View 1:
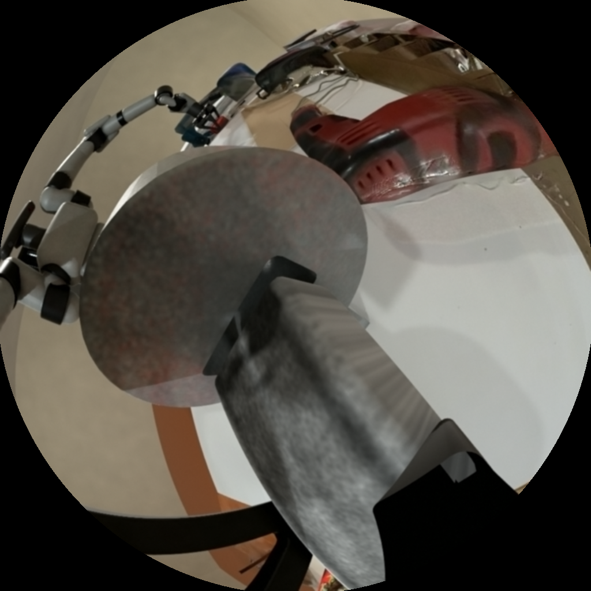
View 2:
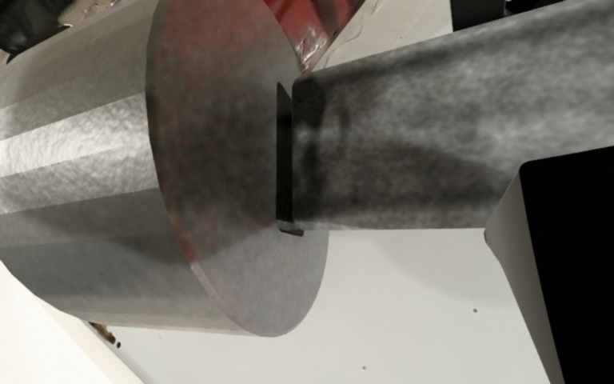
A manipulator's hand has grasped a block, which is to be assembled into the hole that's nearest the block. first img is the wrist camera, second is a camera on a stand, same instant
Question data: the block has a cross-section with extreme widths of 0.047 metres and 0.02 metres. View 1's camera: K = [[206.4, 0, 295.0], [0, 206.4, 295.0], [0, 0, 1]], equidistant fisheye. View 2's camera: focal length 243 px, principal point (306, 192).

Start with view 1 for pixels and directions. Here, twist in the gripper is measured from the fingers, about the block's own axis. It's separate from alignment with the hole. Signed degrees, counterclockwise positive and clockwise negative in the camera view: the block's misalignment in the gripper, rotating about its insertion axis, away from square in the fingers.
7°
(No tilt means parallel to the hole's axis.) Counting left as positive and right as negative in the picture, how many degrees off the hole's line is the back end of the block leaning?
5°
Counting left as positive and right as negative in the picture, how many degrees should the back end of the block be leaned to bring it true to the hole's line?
-5°
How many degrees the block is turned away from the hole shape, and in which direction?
7° counterclockwise
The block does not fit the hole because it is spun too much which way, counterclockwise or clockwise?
counterclockwise
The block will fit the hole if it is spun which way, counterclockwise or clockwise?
clockwise
